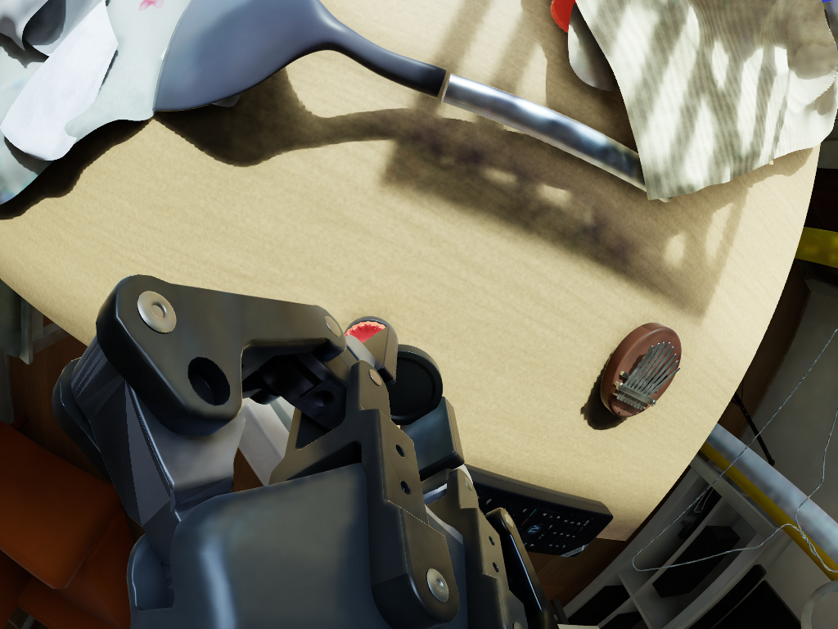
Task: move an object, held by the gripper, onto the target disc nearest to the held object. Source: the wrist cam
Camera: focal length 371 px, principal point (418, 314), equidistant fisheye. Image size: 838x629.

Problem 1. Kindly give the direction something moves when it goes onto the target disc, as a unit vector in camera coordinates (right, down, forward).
[-0.09, -0.27, 0.96]
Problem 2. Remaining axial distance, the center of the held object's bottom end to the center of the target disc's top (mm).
56.7 mm
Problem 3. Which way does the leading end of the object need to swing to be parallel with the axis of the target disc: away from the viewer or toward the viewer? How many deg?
1° away
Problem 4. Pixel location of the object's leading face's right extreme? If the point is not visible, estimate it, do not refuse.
(441, 383)
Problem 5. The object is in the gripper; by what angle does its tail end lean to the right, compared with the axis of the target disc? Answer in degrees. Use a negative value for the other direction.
-4
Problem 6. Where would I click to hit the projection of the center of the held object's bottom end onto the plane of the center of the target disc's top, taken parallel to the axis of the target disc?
(396, 335)
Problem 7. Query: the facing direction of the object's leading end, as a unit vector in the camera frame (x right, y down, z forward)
[-0.02, -0.28, 0.96]
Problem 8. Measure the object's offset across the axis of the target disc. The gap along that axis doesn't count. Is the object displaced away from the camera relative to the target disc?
No
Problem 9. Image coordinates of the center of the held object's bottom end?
(400, 382)
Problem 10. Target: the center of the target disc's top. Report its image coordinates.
(368, 352)
